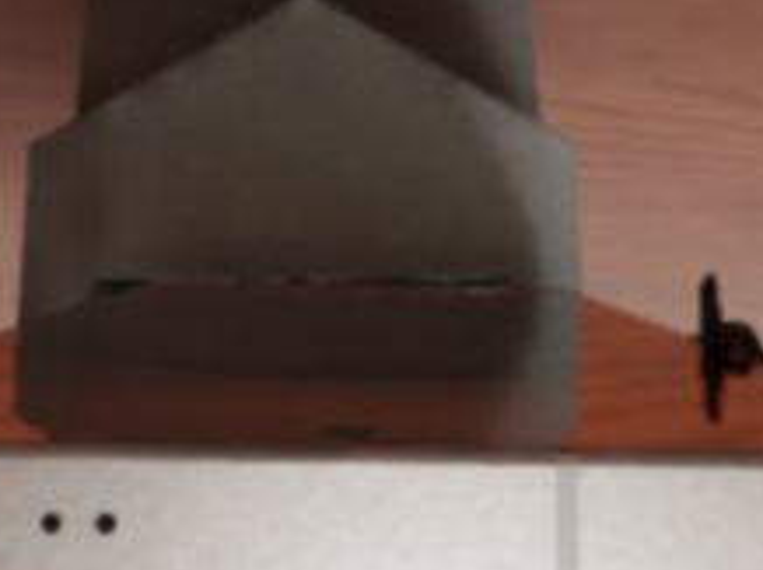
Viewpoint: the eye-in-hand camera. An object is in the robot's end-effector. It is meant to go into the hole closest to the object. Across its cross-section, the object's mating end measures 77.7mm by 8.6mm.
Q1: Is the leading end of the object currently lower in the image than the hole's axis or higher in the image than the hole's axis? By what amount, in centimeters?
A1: 0.0 cm

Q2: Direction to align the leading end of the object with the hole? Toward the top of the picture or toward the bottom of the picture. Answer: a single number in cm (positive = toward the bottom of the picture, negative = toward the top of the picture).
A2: 0.0

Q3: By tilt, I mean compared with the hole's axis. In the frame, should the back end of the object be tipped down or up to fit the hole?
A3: up

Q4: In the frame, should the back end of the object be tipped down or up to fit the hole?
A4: up

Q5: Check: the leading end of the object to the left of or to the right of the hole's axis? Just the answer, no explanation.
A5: Right

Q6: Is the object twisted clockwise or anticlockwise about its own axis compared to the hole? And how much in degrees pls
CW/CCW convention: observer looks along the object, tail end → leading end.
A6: 1 degree clockwise
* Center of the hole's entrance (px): x=302, y=304
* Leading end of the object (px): x=356, y=306
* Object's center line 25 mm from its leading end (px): x=356, y=318
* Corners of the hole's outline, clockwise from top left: x=93, y=279, x=509, y=276, x=511, y=329, x=90, y=333
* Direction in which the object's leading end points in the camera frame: [-0.02, 0.18, 0.98]
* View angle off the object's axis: 4 degrees

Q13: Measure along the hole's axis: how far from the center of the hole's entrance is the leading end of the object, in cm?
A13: Unclear when looking along the axis: about 0 to 1 cm. A look from the side would help.
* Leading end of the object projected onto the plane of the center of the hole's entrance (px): x=356, y=307
